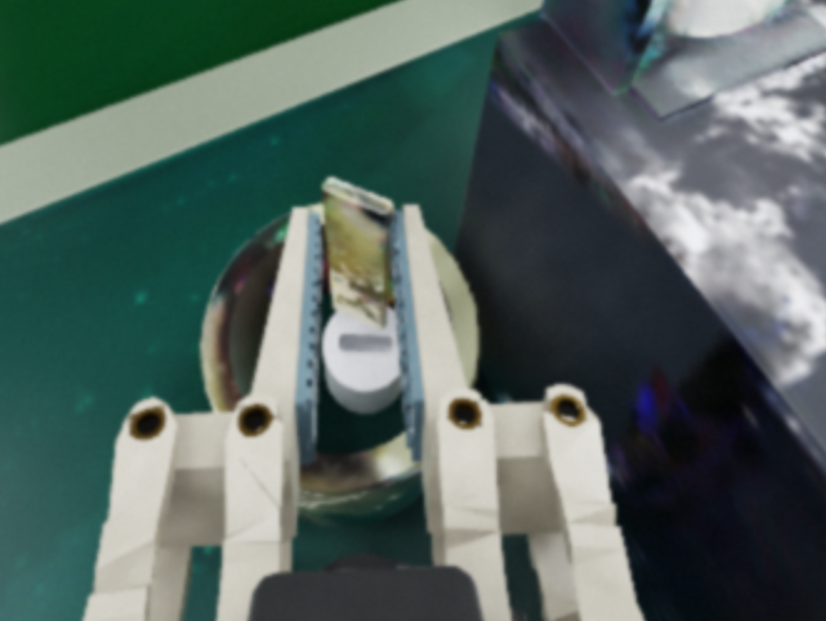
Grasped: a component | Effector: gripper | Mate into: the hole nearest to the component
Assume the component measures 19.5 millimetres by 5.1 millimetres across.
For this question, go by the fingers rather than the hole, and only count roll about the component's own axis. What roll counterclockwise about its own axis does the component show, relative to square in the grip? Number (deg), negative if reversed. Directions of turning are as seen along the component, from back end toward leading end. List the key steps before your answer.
Across its leading end, its midline runs from [334, 302] to [385, 326]
Square in the fingers, that would run from [331, 315] to [388, 313]
So it's rolled about 26° clockwise
Answer: -26

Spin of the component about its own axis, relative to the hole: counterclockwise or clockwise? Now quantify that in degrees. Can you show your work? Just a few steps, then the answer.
Across its leading end, its midline runs from [334, 302] to [385, 326]
Matched to the hole, that would run from [331, 313] to [388, 315]
So it's rolled about 22° clockwise
Answer: Clockwise, 22°

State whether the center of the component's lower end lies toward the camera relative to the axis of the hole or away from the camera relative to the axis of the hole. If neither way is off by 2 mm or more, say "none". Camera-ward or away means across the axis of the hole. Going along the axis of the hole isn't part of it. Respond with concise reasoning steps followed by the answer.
Leading end at [359, 314], hole at [365, 343]
Gap along the axis ≈ 29.2 mm
Pushed straight in, it lands at [360, 344]
Its miss has a component of 1.5 px toward the camera
Scale that way ≈ 2.82 px/mm
Offset = 1.5 / 2.82 = 0.5 mm
Answer: none

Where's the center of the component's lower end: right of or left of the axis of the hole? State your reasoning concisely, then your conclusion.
Leading end at [359, 314], hole at [365, 343]
Gap along the axis ≈ 29.2 mm
Pushed straight in, it lands at [360, 344]
Its miss has a component of 5.5 px left
Scale that way ≈ 2.68 px/mm
Offset = 5.5 / 2.68 = 2.1 mm
Answer: Left

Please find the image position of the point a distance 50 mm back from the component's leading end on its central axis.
[358, 249]

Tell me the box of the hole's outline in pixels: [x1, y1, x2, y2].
[338, 334, 393, 352]

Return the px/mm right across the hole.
2.7

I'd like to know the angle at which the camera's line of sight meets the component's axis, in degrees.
20°

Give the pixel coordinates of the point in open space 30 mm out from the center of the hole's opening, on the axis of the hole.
[365, 311]

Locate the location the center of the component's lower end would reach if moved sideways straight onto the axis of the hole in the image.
[365, 312]

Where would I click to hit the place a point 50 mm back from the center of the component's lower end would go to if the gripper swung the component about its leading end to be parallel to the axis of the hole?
[358, 247]
